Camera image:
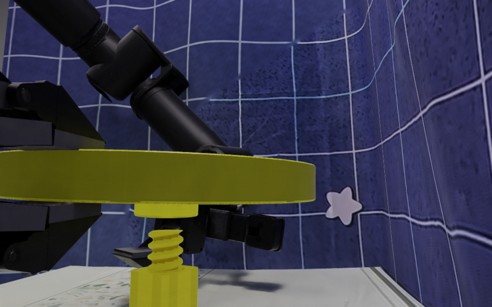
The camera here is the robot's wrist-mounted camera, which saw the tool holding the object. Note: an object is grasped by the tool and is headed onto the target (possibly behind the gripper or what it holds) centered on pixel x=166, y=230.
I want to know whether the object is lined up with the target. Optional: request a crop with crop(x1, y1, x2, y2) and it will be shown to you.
crop(120, 150, 220, 250)
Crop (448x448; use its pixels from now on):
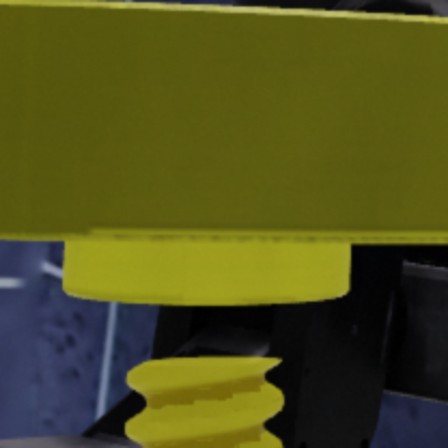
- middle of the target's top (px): (207, 361)
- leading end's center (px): (208, 292)
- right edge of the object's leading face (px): (348, 292)
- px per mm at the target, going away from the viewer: 0.5
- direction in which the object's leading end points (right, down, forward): [-0.02, 1.00, -0.09]
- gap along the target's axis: 9.6 mm
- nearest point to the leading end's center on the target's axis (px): (209, 293)
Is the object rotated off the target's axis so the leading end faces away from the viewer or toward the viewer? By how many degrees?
4° away
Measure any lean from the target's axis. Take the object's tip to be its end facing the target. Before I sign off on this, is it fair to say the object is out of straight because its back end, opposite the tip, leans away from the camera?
No
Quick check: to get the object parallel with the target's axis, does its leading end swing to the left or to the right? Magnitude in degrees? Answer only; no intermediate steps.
1° right
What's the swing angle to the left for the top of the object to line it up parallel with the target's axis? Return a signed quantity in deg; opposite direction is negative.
+1
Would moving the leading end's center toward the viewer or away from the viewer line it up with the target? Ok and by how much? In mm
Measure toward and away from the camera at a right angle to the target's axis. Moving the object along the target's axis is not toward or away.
Unclear from this view: probably between 20.0 mm toward and 1.0 mm toward. I'd look again from closer, or from another side.
